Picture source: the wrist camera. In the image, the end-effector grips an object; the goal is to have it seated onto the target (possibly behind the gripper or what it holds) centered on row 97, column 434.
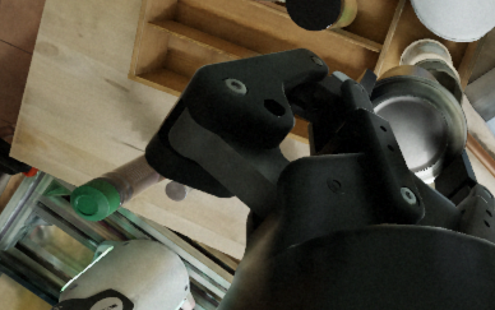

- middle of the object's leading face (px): (406, 97)
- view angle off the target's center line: 15°
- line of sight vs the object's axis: 20°
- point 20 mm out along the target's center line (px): (436, 104)
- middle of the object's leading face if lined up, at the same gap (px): (434, 99)
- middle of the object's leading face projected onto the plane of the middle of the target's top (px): (406, 95)
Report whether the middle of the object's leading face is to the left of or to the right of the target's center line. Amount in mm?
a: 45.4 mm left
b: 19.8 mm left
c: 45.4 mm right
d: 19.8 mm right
b
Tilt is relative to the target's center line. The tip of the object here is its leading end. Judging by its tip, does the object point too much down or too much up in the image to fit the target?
up
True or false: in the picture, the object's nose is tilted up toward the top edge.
True
